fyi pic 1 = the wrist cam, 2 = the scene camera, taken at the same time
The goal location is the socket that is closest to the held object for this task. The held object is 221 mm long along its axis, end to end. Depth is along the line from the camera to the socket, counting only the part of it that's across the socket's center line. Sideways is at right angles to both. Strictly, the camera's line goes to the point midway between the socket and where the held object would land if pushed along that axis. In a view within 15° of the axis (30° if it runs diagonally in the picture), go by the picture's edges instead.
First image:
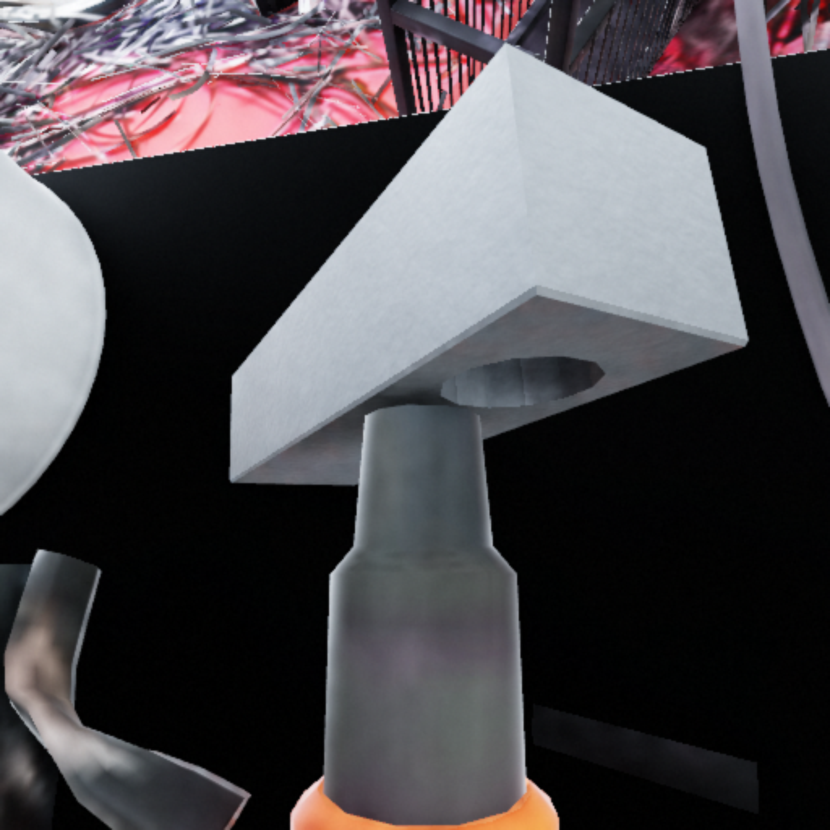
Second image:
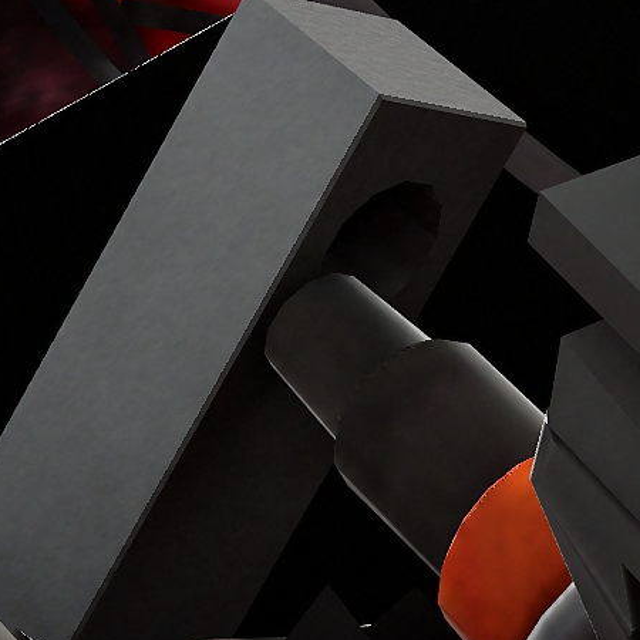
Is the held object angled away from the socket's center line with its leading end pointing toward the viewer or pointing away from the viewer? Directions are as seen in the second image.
away
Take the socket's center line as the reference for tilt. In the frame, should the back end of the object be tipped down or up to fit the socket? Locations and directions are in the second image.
up
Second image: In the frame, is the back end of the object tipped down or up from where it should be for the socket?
down
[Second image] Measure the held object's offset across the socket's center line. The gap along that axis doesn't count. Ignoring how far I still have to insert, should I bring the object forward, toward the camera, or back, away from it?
I should bring it back.
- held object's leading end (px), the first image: (422, 419)
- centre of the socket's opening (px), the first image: (520, 385)
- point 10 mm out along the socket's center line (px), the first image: (530, 470)
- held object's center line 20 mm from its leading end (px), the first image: (423, 592)
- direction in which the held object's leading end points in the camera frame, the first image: [0.00, -0.97, 0.25]
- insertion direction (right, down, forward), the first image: [-0.06, -0.96, 0.26]
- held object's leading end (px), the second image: (313, 322)
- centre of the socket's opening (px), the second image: (379, 249)
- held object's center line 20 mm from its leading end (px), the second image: (419, 425)
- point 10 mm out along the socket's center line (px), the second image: (436, 296)
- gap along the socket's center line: 2.4 mm
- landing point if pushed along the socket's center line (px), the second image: (300, 311)
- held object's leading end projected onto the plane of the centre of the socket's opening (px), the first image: (420, 400)
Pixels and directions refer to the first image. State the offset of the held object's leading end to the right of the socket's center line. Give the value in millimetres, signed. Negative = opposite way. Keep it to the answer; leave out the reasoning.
-11.9
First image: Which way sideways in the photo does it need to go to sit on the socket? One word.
right
